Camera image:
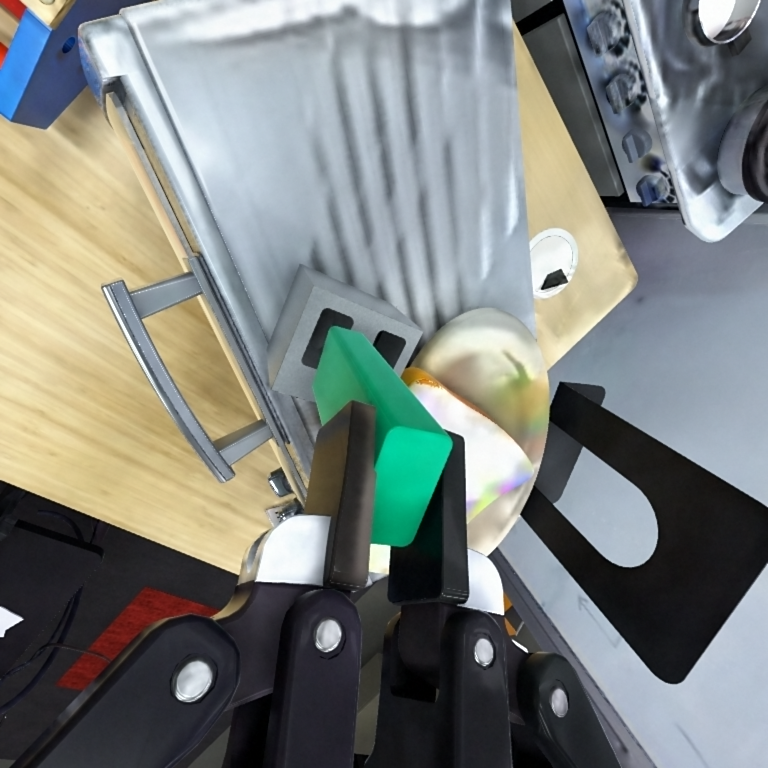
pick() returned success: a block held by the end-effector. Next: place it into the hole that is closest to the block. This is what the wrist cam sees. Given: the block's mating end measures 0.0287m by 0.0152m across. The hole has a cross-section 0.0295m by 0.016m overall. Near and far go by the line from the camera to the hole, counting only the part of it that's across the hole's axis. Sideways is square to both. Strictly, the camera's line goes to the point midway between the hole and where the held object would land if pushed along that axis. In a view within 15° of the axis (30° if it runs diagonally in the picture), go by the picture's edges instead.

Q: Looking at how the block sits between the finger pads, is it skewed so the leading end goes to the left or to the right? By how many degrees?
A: right, 1°
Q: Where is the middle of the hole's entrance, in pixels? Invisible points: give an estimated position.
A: (327, 341)
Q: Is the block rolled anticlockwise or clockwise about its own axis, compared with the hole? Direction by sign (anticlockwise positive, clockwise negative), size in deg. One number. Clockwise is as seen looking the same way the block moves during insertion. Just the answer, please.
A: 6
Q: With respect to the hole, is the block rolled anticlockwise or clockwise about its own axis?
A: anticlockwise
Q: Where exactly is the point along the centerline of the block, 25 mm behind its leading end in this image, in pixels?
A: (348, 383)
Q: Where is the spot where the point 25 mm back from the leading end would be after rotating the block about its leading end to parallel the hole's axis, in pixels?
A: (351, 388)
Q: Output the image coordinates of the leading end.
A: (338, 362)
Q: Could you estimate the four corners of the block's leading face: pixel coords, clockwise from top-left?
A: (330, 324), (366, 334), (345, 397), (310, 390)
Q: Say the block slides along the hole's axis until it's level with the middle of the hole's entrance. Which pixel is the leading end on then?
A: (327, 341)
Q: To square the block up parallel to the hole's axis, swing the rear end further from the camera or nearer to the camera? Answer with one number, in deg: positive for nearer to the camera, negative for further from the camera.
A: -5
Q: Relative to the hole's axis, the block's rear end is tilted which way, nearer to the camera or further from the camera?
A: nearer
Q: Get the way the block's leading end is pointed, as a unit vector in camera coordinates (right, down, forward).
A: [-0.25, -0.35, 0.90]
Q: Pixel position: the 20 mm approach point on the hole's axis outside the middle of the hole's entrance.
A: (335, 357)
